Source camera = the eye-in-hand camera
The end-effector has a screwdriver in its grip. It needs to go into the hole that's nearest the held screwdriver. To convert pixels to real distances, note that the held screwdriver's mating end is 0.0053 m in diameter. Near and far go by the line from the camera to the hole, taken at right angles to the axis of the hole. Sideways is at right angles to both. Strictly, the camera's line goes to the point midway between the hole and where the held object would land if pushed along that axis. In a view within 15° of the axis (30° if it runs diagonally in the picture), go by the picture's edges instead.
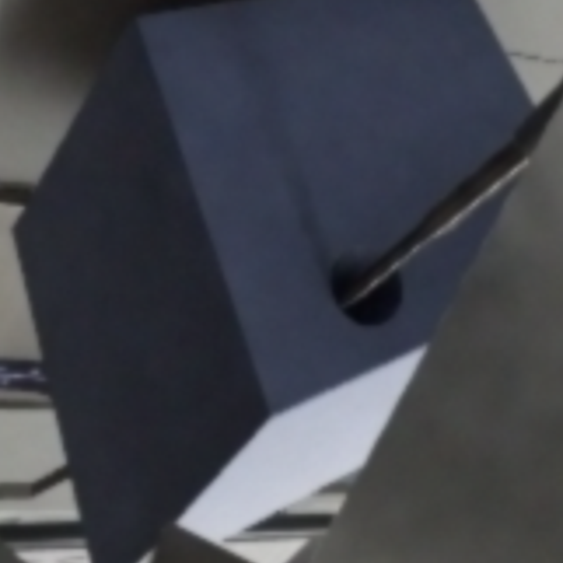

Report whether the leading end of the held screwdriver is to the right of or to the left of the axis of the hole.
Left
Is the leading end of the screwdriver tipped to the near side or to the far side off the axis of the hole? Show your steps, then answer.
If it were straight, the screwdriver would be seen about 35° from end-on
It's seen about 46° from end-on
Its rear end leans 46 - 35 = 11° to the far side, so its leading end points to the near side
So: Near side
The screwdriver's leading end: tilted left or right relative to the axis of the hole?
Left
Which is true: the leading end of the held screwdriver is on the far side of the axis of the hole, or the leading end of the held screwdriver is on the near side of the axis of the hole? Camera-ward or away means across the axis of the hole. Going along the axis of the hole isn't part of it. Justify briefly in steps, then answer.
Leading end at (339,303), hole at (367,284)
Gap along the axis ≈ 0.3 mm
Pushed straight in, it lands at (338,304)
Its miss has a component of 34.9 px to the near side
Scale that way ≈ 8.67 px/mm
Offset = 34.9 / 8.67 = 4.0 mm
So: Near side
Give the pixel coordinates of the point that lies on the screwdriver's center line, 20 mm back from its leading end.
(462,200)
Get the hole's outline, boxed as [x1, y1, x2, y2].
[330, 245, 402, 326]
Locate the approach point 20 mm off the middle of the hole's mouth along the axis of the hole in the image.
(454,186)
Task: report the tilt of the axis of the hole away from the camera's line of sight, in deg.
36 degrees
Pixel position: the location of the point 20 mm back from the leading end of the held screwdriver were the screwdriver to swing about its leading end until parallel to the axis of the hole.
(427,203)
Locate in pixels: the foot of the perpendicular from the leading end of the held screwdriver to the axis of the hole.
(368,283)
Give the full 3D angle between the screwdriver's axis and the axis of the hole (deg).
13 degrees
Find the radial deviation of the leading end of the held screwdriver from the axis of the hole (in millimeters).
4.1 mm
